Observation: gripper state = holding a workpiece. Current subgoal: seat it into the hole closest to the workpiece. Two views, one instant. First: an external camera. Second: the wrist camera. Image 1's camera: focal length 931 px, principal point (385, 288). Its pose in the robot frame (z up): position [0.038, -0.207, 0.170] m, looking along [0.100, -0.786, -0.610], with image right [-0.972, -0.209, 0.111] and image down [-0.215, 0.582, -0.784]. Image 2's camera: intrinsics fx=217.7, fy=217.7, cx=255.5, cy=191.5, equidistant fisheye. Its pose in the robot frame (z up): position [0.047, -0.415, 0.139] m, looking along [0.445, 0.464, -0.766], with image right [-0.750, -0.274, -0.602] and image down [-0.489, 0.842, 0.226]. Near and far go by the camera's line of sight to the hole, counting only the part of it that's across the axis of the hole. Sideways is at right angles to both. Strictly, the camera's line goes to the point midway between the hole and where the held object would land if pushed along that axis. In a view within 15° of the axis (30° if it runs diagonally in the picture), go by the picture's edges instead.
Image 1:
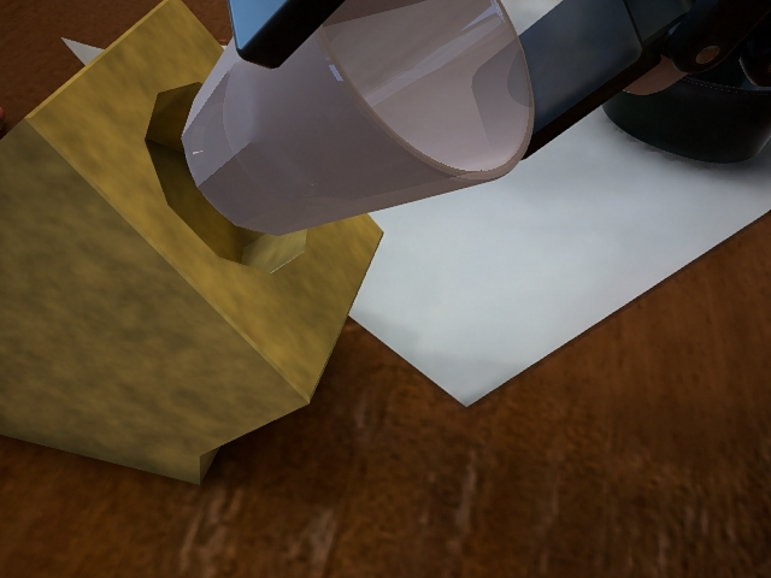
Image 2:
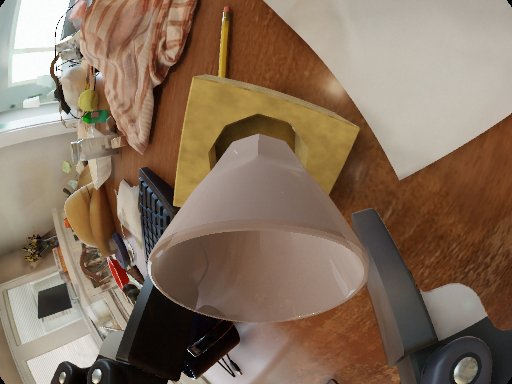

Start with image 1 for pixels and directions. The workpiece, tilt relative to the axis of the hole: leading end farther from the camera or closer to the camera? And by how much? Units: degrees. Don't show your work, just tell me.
farther, 9.6°
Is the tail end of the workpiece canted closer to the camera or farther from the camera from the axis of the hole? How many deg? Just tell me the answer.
closer, 9.6°
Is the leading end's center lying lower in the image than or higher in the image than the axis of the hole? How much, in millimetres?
higher, 0.3 mm
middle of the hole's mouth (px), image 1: (234, 175)
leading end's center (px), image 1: (249, 162)
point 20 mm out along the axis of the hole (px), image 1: (295, 132)
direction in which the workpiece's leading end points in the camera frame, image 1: [-0.67, 0.32, 0.67]
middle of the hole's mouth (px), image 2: (259, 164)
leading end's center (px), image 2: (259, 169)
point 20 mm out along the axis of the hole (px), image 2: (263, 186)
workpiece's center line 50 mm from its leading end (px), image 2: (258, 272)
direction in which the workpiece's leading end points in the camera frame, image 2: [0.01, -0.65, 0.76]
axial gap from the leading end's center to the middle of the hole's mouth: 5.6 mm
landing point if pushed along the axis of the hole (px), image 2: (258, 164)
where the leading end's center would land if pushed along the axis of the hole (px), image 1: (233, 174)
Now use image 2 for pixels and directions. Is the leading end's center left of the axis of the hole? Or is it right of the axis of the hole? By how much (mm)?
left, 0.2 mm
